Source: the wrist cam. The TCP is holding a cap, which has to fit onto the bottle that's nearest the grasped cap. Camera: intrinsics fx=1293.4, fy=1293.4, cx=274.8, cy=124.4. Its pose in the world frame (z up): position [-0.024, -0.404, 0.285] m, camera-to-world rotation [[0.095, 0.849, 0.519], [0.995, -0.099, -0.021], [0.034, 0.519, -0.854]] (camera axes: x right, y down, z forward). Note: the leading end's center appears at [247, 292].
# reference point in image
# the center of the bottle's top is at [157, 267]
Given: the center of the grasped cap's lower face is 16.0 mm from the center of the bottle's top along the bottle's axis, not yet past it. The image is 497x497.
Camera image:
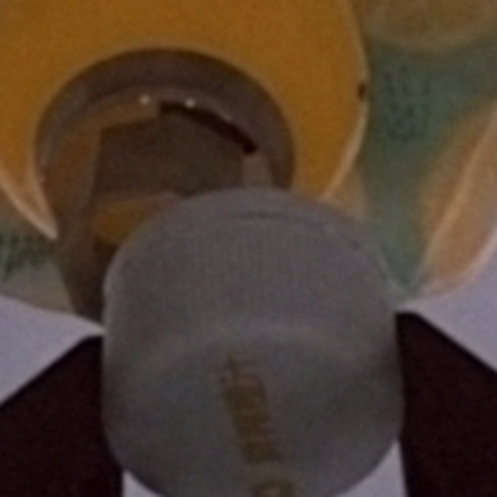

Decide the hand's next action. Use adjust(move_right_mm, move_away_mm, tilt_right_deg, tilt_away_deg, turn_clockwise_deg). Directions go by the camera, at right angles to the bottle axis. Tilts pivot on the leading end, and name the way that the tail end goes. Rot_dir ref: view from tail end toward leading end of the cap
adjust(-10.6, 9.1, -2, -7, 0)
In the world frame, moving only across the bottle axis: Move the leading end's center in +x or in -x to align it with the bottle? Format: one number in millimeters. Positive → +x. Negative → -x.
7.4
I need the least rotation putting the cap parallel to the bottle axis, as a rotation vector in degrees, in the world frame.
[1, -7, 0]
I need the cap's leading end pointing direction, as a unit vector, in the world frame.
[-0.12, -0.01, -0.99]
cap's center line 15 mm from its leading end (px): [253, 399]
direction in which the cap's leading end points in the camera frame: [-0.06, -0.62, 0.78]
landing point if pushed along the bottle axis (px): [245, 209]
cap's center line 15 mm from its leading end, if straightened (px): [250, 386]
